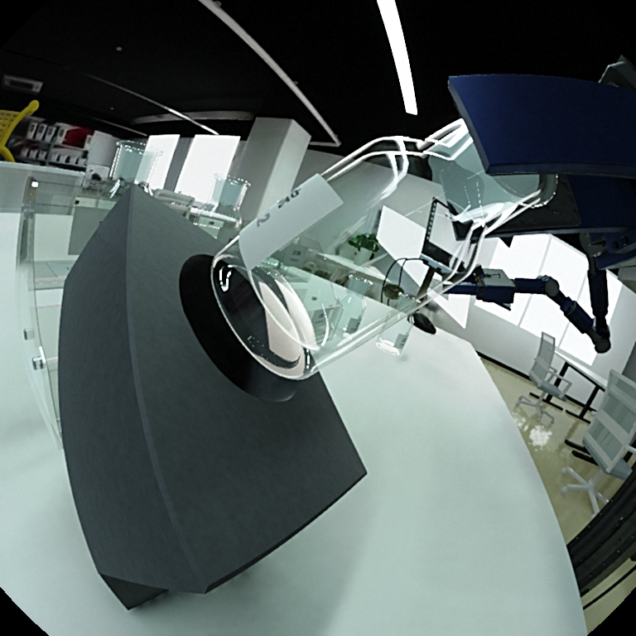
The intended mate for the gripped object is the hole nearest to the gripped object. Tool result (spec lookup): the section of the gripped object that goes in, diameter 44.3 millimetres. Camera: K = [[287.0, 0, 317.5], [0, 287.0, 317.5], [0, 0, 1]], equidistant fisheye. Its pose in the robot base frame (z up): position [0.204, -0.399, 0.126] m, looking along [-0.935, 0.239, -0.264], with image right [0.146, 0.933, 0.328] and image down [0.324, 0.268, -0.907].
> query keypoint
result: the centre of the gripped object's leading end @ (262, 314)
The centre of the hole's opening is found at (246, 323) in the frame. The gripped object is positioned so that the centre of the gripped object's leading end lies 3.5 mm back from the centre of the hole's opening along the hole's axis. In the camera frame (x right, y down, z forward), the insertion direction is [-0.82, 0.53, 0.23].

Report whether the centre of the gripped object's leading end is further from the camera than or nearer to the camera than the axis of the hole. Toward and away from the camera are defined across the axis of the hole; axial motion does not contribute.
further
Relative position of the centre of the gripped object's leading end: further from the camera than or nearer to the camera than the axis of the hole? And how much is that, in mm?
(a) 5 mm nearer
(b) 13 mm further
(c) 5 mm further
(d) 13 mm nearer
c
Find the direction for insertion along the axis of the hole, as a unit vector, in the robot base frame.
[-0.16, -0.57, -0.81]
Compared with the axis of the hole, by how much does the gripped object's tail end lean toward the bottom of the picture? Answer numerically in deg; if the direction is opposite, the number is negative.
0
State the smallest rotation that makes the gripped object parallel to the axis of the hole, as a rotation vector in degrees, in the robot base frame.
[0, 0, 0]
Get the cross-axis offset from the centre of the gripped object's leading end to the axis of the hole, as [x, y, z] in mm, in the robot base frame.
[4.7, -1.9, 0.4]
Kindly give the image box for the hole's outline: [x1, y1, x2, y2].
[179, 254, 298, 401]
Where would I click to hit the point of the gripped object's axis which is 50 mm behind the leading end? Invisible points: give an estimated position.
(412, 214)
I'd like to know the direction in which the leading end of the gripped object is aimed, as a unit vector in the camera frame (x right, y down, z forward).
[-0.82, 0.53, 0.23]
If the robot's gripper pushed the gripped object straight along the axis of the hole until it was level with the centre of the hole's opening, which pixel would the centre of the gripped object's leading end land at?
(253, 320)
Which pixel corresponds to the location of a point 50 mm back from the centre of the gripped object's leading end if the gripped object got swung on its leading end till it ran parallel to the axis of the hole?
(412, 214)
